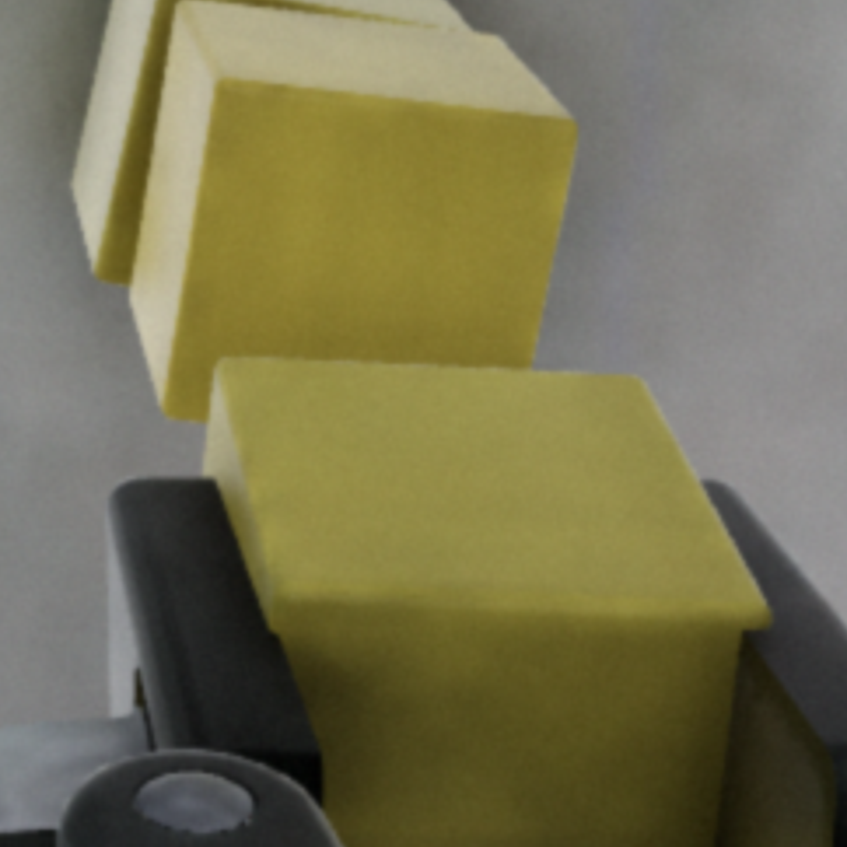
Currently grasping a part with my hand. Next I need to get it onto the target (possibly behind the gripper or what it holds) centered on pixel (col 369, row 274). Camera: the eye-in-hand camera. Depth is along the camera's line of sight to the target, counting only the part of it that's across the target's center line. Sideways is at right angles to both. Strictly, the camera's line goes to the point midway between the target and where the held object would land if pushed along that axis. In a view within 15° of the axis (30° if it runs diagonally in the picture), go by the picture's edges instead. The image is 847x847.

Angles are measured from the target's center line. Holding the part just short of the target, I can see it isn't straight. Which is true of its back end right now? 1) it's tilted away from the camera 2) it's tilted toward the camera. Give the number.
1

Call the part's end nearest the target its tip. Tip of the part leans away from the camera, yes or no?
No

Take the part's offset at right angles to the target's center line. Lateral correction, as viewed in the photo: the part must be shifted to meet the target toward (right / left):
Right

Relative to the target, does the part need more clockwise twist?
Yes.

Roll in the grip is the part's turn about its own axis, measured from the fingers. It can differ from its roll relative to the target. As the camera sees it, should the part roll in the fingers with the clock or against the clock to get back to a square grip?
against the clock

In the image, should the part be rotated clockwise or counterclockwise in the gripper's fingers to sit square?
counterclockwise

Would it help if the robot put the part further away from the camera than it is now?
No

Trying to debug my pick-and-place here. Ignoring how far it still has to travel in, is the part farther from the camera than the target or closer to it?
Farther

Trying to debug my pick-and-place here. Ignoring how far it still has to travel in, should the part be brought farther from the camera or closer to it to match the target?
Closer
